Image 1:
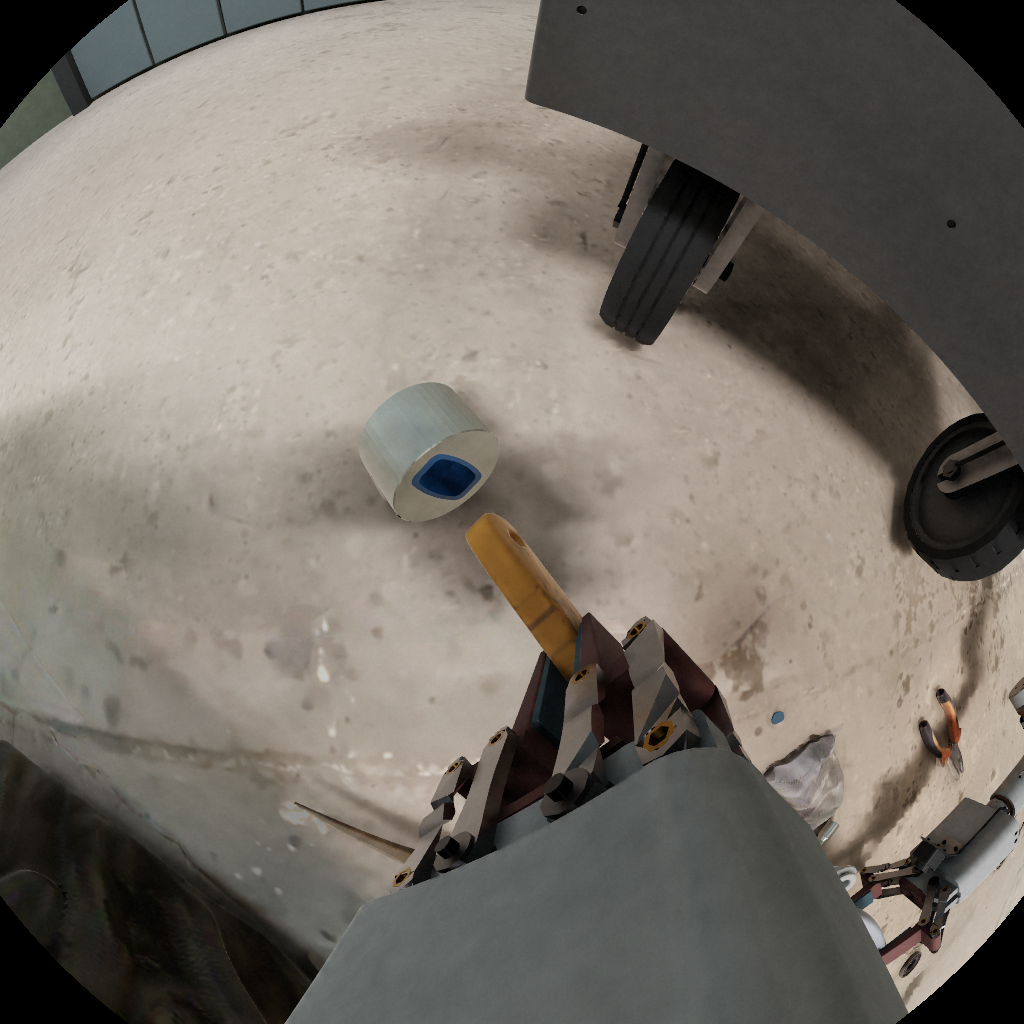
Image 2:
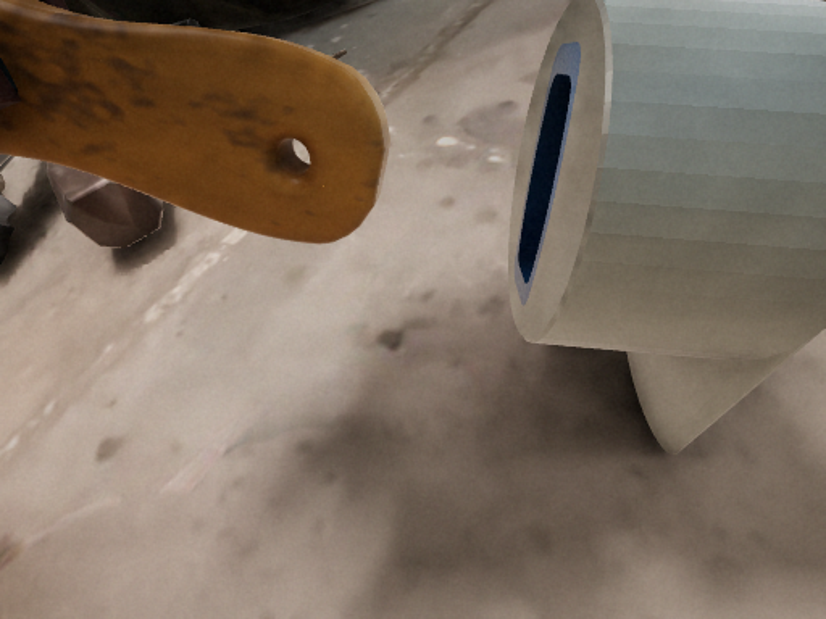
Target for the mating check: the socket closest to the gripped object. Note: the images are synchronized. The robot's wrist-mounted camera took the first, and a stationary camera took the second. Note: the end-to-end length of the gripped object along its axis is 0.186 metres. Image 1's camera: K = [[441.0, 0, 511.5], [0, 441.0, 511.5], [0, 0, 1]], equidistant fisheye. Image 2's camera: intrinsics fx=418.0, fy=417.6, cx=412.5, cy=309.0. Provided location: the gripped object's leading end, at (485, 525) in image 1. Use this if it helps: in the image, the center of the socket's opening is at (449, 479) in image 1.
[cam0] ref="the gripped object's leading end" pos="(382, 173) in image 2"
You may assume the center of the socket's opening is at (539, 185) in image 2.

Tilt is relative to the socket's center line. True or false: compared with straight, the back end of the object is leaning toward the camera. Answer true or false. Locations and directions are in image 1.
true
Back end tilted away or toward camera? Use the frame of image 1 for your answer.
toward
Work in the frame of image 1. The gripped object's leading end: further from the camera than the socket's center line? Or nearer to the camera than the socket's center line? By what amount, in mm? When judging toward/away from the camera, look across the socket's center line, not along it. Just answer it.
Nearer, 0.2 mm
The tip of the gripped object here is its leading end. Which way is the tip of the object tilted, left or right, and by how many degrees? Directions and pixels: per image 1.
Right, 2 degrees
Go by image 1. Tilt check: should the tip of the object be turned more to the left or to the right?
left
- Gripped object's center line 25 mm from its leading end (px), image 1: (513, 563)
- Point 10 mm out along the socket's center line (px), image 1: (459, 492)
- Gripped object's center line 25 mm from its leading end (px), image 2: (261, 141)
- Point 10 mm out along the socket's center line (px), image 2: (490, 182)
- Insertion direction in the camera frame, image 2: [1.00, 0.09, -0.04]
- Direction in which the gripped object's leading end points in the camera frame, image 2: [0.97, 0.23, 0.06]
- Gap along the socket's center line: 32.1 mm
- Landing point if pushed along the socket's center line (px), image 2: (540, 184)
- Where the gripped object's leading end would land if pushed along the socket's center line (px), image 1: (448, 478)
